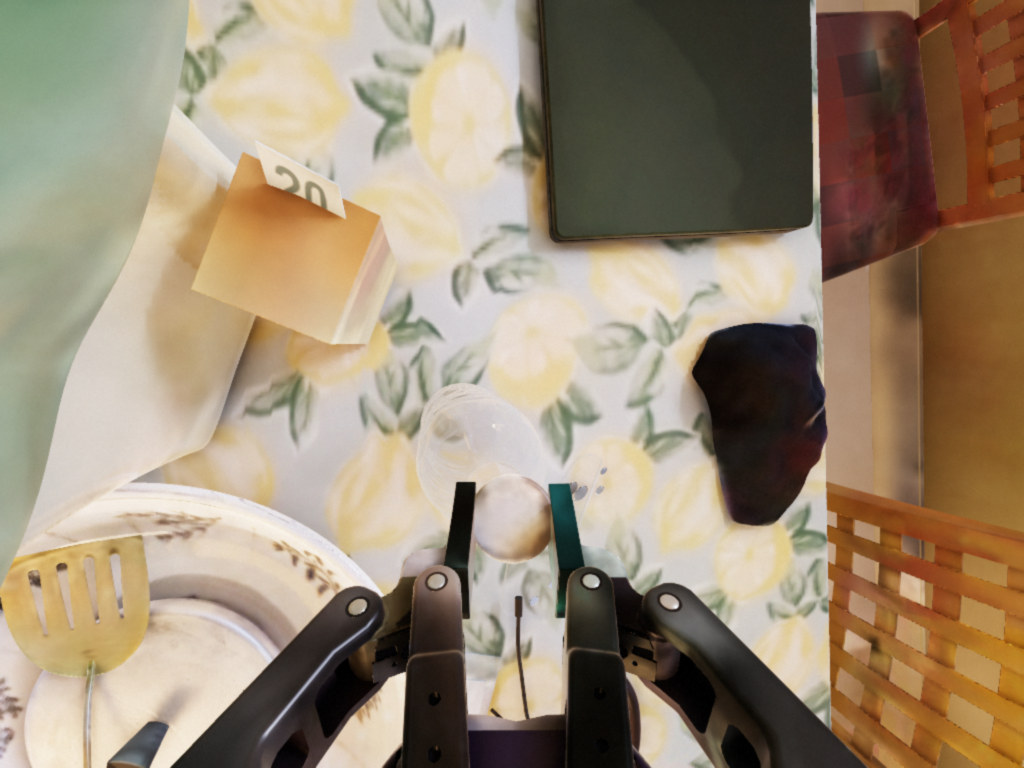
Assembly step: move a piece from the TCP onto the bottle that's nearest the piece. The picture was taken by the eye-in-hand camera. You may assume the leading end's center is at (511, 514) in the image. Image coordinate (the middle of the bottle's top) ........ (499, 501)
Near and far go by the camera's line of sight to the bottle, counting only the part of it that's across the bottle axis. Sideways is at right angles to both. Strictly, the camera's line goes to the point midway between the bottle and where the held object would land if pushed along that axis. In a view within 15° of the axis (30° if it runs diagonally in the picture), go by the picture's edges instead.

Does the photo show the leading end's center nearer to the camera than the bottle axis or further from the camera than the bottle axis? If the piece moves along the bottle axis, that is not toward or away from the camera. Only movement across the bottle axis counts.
Further

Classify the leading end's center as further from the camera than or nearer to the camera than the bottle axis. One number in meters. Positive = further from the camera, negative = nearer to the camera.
+0.0042

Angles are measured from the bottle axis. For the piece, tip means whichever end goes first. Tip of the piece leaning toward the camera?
No

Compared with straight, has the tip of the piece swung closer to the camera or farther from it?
farther

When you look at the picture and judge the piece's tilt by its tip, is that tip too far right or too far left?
The tip is too far right.
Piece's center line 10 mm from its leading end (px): (512, 517)
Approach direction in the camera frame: [-0.17, -0.08, 0.98]
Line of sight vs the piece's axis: 7°
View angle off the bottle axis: 20°
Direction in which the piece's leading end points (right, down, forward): [-0.01, 0.15, 0.99]
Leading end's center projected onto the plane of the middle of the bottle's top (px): (509, 508)
